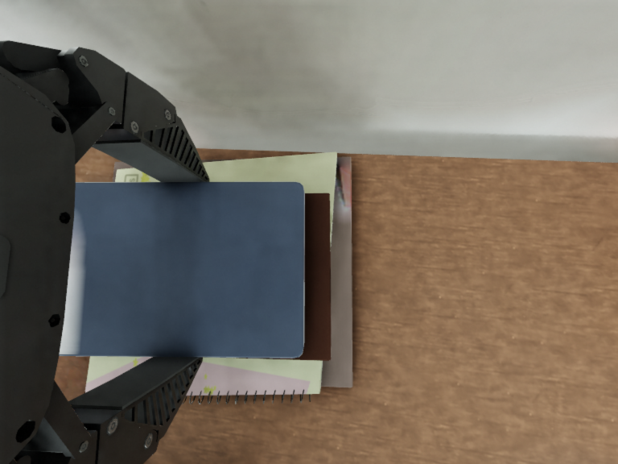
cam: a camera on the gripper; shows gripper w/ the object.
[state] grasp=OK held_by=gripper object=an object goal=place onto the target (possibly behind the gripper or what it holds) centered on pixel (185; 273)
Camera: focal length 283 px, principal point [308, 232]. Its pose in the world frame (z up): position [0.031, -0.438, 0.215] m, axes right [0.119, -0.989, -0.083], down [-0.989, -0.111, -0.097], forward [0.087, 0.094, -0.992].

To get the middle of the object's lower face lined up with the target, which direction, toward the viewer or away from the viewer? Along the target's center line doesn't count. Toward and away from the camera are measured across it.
away
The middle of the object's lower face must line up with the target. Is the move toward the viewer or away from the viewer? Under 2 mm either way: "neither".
away
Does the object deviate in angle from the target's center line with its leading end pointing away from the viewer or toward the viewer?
away
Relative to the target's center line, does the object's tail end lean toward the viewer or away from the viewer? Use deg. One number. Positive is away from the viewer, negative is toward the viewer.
-3.6
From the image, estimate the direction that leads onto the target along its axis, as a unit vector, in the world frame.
[0.00, 0.00, -1.00]
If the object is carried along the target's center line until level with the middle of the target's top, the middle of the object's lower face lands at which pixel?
[195, 266]
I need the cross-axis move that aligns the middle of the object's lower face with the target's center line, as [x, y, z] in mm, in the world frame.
[-6.0, 5.6, 0.0]
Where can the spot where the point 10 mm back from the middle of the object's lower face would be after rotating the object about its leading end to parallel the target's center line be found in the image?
[179, 266]
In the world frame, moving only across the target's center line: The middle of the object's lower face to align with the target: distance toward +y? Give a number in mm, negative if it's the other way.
5.6
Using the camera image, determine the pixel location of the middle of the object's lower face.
[188, 266]
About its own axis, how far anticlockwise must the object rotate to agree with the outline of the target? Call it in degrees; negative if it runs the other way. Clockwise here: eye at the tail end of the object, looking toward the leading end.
0.1
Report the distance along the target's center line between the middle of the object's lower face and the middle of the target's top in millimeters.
9.3 mm
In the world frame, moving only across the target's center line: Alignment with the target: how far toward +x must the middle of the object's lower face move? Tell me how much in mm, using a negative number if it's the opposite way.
-6.0
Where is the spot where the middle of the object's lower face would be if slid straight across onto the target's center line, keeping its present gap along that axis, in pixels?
[178, 274]
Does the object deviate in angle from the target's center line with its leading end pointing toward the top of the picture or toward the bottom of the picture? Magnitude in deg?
up, 0.5°
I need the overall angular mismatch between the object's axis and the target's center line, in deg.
3.7°
